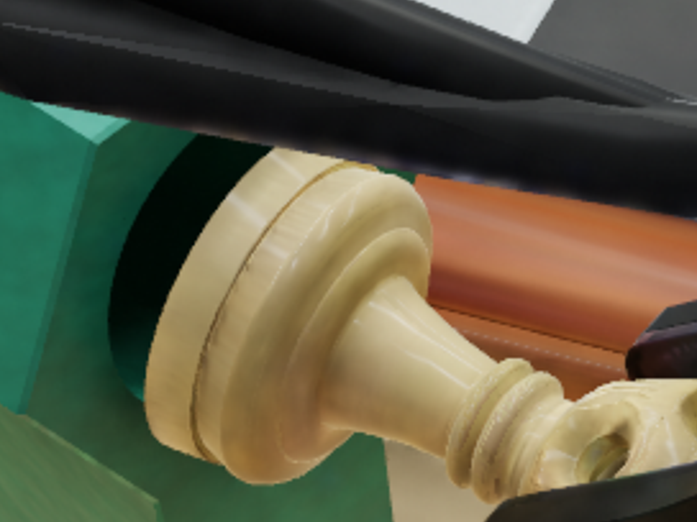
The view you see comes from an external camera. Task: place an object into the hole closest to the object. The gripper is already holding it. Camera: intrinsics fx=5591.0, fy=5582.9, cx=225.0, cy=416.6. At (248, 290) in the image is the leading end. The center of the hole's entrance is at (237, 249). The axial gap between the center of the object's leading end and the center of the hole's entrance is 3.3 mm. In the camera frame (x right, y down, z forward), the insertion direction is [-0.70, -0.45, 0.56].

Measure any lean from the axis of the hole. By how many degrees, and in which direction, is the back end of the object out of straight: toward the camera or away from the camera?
12°, away from the camera
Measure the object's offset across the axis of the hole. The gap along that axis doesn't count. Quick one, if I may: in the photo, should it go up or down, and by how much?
Up, 2.5 mm
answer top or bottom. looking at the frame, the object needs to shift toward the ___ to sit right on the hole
top
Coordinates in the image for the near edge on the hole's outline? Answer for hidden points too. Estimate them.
(149, 193)
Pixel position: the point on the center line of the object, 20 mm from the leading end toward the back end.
(436, 392)
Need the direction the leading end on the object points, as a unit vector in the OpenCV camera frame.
[-0.81, -0.45, 0.38]
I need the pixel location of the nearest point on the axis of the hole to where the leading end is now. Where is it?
(264, 266)
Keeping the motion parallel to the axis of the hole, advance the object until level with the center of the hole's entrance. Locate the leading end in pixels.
(222, 273)
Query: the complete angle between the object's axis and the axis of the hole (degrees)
12
